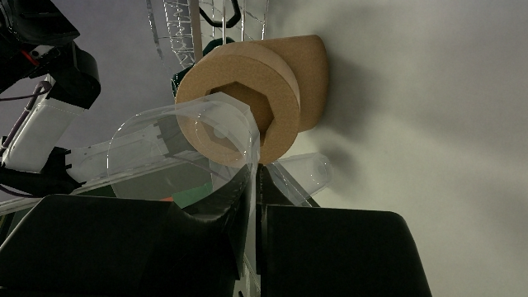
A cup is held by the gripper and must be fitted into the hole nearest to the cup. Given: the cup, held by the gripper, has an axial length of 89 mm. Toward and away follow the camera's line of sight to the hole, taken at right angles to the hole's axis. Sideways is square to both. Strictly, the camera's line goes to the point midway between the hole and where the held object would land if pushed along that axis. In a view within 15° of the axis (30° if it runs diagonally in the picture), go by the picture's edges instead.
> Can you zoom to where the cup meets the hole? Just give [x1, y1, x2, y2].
[130, 30, 360, 260]
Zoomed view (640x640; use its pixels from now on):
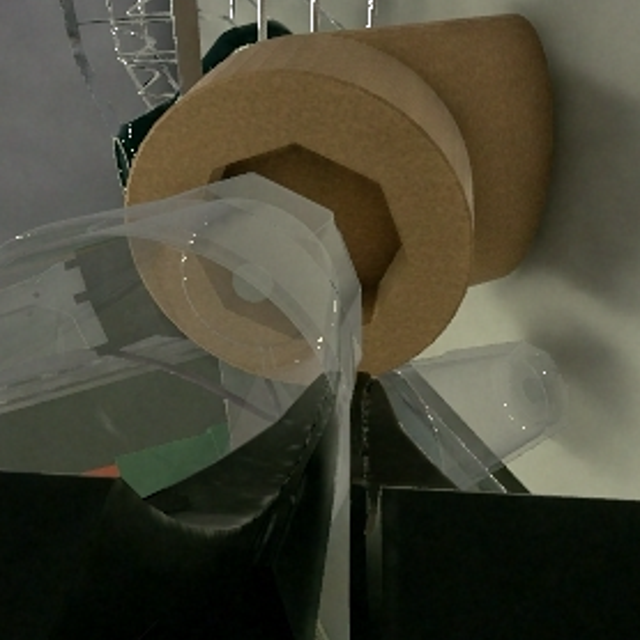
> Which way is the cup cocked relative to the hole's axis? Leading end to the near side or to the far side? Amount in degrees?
far side, 10°
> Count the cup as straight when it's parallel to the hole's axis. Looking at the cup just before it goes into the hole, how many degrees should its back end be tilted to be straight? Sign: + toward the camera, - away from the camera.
-10°
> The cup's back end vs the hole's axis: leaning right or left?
left
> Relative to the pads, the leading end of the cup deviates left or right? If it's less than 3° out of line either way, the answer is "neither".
right
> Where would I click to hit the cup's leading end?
x=255, y=278
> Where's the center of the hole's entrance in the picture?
x=297, y=250
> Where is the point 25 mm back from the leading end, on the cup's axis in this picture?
x=232, y=308
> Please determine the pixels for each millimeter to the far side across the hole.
2.5
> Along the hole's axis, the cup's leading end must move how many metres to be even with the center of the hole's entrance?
0.0219 m
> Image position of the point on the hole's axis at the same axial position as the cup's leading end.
x=283, y=284
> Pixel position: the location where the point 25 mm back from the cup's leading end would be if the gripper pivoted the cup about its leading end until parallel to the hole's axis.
x=234, y=323
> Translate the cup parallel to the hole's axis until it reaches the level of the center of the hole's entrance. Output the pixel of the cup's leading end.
x=271, y=245
